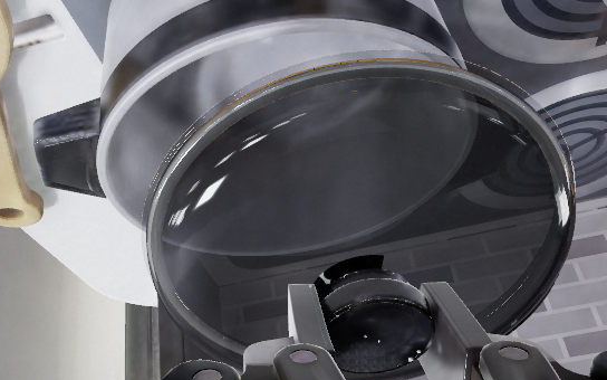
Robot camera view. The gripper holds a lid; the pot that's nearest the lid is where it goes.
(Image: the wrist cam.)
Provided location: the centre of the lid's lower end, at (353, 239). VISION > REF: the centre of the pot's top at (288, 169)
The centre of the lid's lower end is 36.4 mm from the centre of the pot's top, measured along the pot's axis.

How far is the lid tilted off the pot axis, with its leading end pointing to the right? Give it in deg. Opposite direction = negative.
0.7
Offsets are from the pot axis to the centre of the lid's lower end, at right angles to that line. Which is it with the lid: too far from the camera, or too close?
Too close to the camera, 11.9 mm.
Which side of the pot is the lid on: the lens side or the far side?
the lens side
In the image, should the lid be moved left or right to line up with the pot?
Left
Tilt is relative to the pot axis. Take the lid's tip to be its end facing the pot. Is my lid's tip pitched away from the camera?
Yes.
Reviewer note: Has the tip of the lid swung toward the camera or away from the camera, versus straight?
The tip has swung 17.7° away from the camera.
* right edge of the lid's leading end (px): (570, 201)
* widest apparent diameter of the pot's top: 387 px
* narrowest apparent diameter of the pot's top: 225 px
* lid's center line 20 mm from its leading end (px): (364, 292)
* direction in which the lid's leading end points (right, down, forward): [-0.03, -0.68, 0.74]
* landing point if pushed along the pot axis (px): (331, 138)
